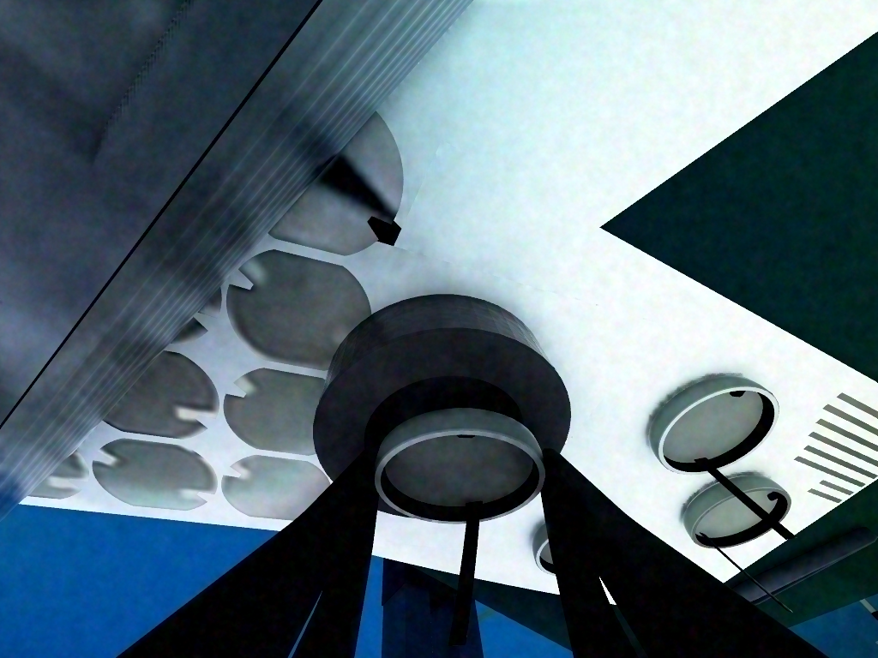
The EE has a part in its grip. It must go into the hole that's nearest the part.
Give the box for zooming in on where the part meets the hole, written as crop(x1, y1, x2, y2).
crop(260, 268, 650, 658)
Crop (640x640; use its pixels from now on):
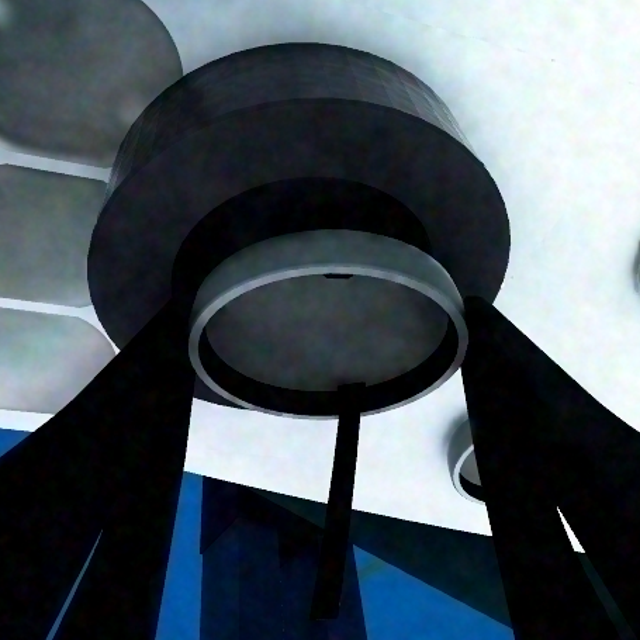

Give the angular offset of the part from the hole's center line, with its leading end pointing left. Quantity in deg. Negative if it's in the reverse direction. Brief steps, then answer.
Leading end at [325, 307]
30 mm back along its center line: [335, 493]
If it were straight, that would be at [354, 478]
The difference has a component of 20.4 px left
At about 7.14 px/mm, that's 20.4 / 7.14 = 2.9 mm
Its tail end leans asin(2.9 / 30) = 6° that way, so its leading end points right
=> -6

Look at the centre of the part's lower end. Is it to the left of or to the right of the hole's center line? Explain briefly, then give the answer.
Leading end at [325, 307], hole at [304, 283]
Gap along the axis ≈ 6.1 mm
Pushed straight in, it lands at [320, 282]
Its miss has a component of 16.3 px right
Scale that way ≈ 5.25 px/mm
Offset = 16.3 / 5.25 = 3.1 mm
=> right

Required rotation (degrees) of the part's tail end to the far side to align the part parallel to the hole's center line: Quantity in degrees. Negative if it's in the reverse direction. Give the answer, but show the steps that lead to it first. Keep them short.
If it were straight, the part would be seen about 49° from end-on
It's seen about 56° from end-on
Its tail end leans 56 - 49 = 7° to the far side, so its leading end points to the near side
=> -7
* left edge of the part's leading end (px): [201, 316]
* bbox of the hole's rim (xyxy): [170, 176, 434, 369]
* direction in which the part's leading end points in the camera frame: [-0.01, -0.60, 0.80]
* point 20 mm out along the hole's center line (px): [317, 376]
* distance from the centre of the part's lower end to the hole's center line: 3.1 mm
